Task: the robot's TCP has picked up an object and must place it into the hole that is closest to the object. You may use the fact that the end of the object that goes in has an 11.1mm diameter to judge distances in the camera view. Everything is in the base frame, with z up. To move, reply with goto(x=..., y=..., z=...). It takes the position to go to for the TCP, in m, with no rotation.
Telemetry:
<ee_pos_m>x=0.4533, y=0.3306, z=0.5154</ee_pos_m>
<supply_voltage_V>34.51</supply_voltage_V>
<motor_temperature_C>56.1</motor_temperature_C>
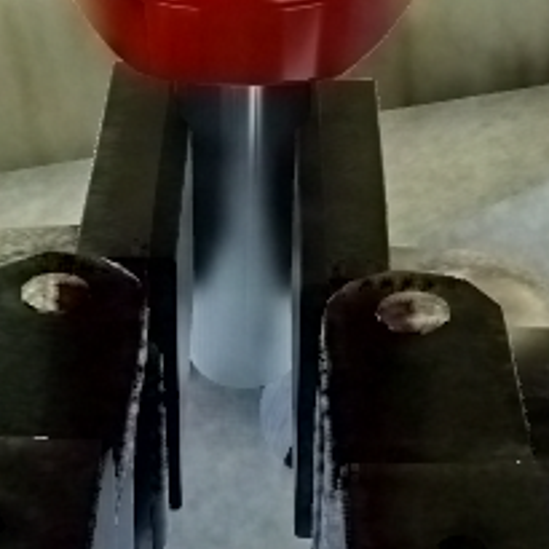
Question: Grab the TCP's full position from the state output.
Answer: x=0.4533, y=0.3306, z=0.5154
